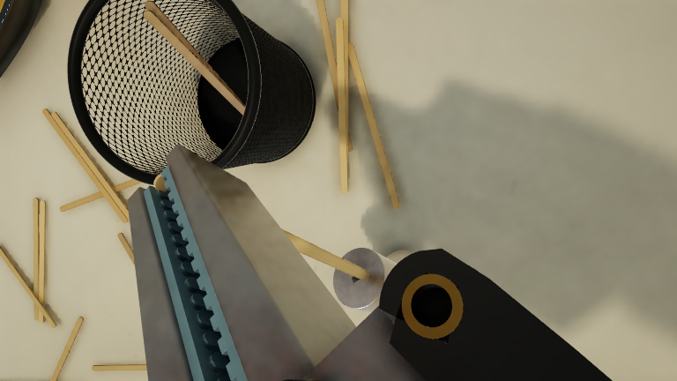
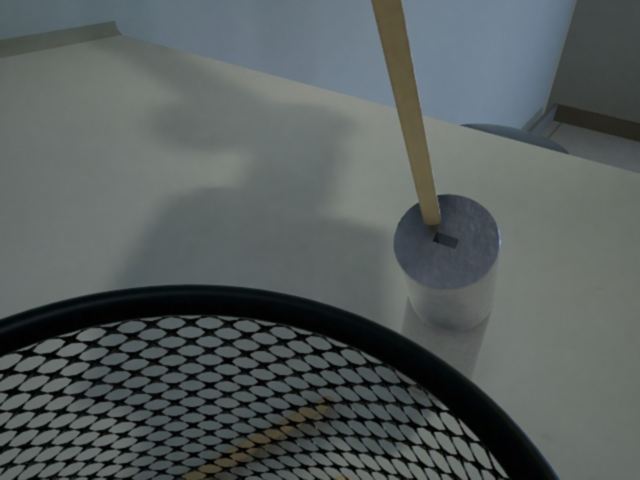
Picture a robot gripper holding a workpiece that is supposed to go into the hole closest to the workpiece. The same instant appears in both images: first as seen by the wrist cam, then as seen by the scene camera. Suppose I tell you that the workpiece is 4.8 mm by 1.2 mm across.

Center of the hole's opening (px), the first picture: (357, 276)
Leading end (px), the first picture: (367, 276)
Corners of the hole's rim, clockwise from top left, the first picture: (351, 277), (361, 270), (364, 275), (353, 283)
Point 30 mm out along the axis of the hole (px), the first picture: (321, 261)
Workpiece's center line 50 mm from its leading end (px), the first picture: (305, 247)
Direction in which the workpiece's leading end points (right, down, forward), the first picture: [0.52, 0.39, 0.76]
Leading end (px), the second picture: (432, 223)
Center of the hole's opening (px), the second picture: (445, 240)
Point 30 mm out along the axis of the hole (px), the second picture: (439, 190)
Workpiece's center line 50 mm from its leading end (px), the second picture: (411, 117)
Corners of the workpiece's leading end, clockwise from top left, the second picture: (424, 222), (441, 220), (441, 224), (424, 225)
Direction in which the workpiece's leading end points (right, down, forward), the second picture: [0.25, 0.42, 0.87]
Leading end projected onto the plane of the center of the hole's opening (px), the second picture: (433, 224)
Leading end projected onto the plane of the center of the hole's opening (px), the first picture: (368, 277)
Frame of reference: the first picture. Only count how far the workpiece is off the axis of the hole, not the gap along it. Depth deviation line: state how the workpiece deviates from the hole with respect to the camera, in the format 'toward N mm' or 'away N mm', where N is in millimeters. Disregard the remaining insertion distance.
toward 5.8 mm
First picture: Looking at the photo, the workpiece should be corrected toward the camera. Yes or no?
No
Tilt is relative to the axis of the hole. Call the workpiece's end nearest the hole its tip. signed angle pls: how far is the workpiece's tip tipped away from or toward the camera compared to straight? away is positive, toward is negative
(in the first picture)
+2°
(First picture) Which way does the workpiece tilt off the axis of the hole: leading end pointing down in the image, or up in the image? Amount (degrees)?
Down, 1 deg
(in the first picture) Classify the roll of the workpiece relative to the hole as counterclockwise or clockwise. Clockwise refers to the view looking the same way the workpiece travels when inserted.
Counterclockwise
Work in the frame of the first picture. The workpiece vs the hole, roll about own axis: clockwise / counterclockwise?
Counterclockwise
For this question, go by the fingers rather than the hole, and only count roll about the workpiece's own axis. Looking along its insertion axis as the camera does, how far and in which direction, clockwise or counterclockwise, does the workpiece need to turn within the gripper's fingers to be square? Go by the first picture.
It needs to turn 14° clockwise in the fingers.
